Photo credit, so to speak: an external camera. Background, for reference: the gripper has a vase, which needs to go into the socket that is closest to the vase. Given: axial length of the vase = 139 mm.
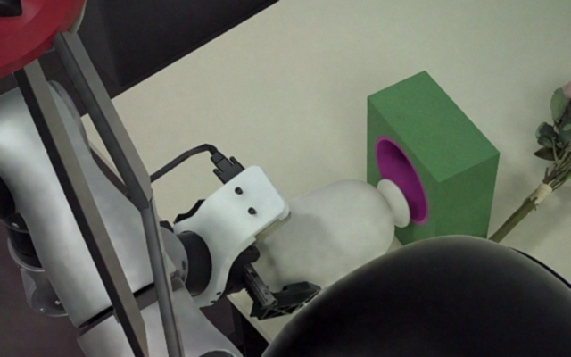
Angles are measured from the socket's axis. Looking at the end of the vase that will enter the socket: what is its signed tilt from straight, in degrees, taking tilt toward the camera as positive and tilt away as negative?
-6°

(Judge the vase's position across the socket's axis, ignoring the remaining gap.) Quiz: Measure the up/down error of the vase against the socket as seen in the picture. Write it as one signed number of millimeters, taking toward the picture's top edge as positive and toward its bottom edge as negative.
-14.6 mm

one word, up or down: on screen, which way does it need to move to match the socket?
up

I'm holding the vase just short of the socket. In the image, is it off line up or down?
down

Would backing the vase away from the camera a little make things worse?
Yes

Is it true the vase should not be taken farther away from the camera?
Yes

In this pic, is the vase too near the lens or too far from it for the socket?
Too far
